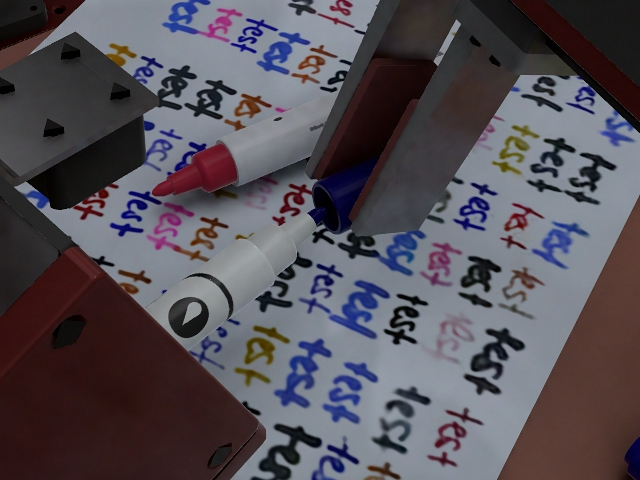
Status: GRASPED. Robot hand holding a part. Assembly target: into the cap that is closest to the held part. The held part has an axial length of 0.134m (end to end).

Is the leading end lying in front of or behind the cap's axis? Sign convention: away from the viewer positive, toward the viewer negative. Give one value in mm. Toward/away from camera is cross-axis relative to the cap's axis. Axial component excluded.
-1.2
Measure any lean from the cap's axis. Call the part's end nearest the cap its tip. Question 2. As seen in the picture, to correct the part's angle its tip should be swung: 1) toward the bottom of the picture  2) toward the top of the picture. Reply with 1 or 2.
1
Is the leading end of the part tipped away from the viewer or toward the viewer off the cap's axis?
away
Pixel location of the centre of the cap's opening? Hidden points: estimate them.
(326, 209)
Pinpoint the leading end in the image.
(326, 208)
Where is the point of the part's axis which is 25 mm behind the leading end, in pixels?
(260, 257)
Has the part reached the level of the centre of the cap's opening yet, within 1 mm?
yes
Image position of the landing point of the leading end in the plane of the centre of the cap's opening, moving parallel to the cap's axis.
(327, 208)
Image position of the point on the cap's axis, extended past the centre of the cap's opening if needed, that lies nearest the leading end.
(325, 209)
